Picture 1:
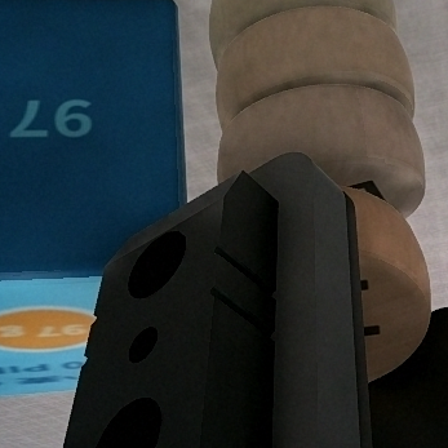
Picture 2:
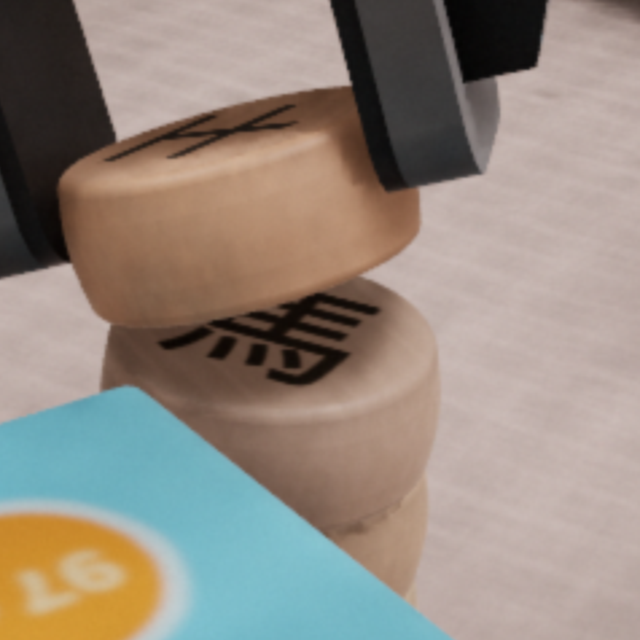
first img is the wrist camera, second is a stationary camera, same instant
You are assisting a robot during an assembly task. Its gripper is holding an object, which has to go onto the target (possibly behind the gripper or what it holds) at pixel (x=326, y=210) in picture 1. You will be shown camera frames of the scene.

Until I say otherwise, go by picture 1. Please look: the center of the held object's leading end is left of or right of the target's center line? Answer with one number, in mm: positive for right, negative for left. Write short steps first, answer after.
Leading end at (313, 258), target at (326, 210)
Gap along the axis ≈ 5.7 mm
Pushed straight on, it lands at (307, 214)
Its miss has a component of 19.5 px left
Scale that way ≈ 8.34 px/mm
Offset = 19.5 / 8.34 = 2.3 mm
=> -2.3
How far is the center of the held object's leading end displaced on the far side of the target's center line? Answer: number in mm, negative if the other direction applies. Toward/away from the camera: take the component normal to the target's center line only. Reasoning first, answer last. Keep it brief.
Picture 1: leading end at (313, 258), target at (326, 210)
Picture 2: leading end at (259, 272), target at (273, 329)
Let g be the gap along the axis, d the offset away from picture 1's camera, and s the offset to the right in picture 1
s ≈ -2.3 mm
In picture 1 it looks 5.3 mm out along the axis: 0.91 g + 0.42 d + 0.01 s = 5.3
In picture 2 it looks -1.2 mm across the axis (right is positive): 0.77 d + 0.64 s = -1.2
Solving: g = 5.7 mm, d = 0.4 mm
=> 0.4
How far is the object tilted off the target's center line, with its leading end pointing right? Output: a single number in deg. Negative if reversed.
1
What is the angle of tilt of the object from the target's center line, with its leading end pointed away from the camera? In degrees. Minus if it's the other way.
21
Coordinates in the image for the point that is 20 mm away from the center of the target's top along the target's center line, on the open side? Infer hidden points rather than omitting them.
(350, 377)
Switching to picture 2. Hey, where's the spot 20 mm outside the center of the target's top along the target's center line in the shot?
(284, 75)
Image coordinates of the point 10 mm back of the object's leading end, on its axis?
(223, 138)
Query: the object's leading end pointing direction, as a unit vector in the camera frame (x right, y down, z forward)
[0.25, 0.94, 0.23]
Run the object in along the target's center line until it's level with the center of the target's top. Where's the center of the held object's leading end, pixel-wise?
(256, 341)
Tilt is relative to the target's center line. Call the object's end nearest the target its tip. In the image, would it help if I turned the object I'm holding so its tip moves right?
No
